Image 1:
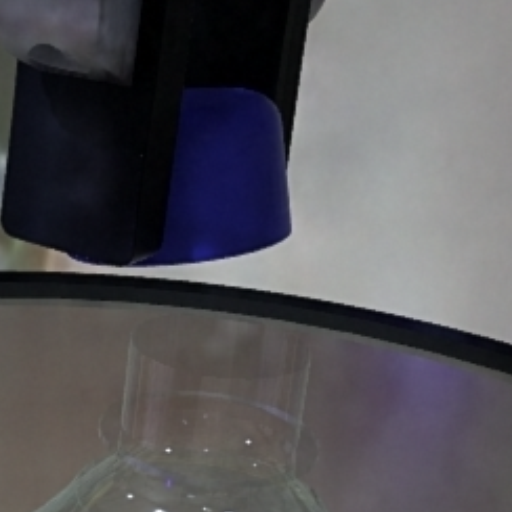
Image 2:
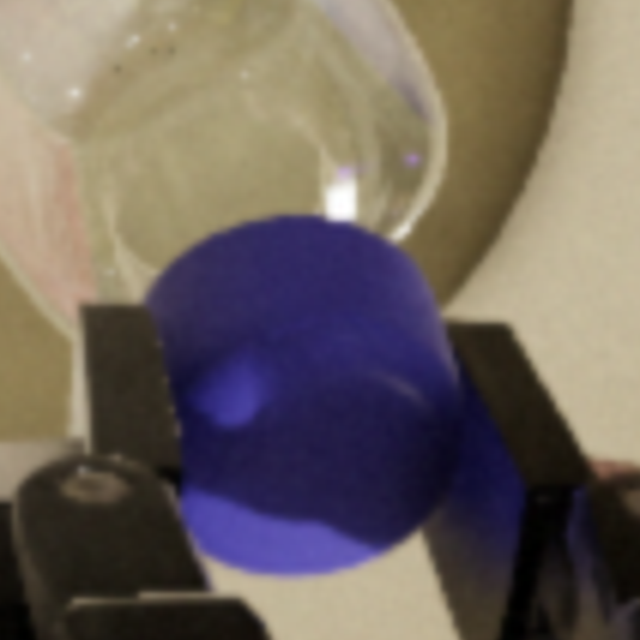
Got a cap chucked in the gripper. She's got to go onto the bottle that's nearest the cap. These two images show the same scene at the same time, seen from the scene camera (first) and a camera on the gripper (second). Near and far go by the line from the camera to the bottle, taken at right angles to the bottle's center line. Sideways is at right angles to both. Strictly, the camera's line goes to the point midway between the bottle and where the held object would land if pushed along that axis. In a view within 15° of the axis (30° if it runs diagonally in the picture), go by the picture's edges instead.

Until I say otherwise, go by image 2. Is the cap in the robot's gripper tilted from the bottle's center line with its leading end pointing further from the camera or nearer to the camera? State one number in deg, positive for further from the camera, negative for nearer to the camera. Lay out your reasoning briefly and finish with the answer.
Leading end at [284, 346]
20 mm back along its center line: [311, 476]
If it were straight, that would be at [320, 432]
The difference has a component of 39.6 px further from the camera
At about 9.74 px/mm, that's 39.6 / 9.74 = 4.1 mm
Its rear end leans asin(4.1 / 20) = 12° that way, so its leading end points nearer to the camera
=> -12
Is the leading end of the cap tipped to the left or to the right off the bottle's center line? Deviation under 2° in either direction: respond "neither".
right
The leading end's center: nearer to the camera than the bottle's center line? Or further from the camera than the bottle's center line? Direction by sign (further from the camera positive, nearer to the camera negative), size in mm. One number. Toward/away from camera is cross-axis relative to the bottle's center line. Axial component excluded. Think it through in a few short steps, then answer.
Image 2: leading end at [284, 346], bottle at [235, 234]
Image 1: leading end at [178, 243], bottle at [220, 344]
Let g be the gap along the axis, d the offset away from image 2's camera, and s the offset to the right in image 2
s ≈ 0.2 mm
In image 2 it looks 12.2 mm out along the axis: 0.36 g + 0.93 d = 12.2
In image 1 it looks 13.4 mm out along the axis: 0.94 g - 0.35 s = 13.4
Solving: g = 14.3 mm, d = 7.6 mm
=> 7.6
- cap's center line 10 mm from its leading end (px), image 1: [172, 172]
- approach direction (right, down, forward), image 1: [-0.06, 0.92, 0.38]
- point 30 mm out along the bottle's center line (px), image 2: [281, 343]
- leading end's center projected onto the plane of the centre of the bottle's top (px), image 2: [262, 294]
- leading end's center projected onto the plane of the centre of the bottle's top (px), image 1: [166, 338]
